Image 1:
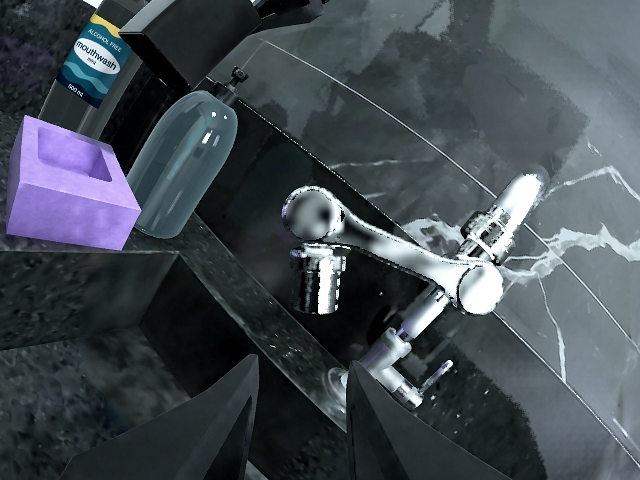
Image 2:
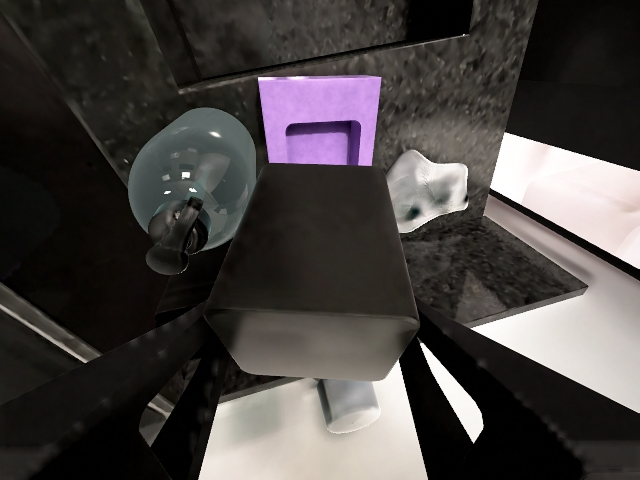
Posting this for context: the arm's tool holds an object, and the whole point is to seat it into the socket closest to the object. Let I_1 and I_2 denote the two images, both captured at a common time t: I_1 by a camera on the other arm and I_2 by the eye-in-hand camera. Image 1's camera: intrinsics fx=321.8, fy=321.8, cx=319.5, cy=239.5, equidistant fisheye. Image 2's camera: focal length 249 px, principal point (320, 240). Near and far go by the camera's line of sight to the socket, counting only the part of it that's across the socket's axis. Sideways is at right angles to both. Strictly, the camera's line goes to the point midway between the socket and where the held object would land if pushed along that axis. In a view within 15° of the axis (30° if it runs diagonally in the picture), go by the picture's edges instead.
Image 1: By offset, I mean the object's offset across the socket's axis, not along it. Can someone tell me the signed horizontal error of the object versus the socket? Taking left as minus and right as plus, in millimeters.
+21.3 mm
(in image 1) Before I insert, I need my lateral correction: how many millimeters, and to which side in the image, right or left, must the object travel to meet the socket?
21.3 mm, left
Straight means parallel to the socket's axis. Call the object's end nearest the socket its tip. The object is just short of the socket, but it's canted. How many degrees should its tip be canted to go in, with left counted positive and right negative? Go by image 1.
-10°
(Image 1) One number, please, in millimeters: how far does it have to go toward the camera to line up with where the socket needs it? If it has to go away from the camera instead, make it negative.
+7.3 mm
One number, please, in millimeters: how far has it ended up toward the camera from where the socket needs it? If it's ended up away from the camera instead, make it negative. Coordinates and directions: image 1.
-7.3 mm
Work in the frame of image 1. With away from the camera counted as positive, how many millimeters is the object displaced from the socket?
7.3 mm
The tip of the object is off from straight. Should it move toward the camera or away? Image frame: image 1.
away
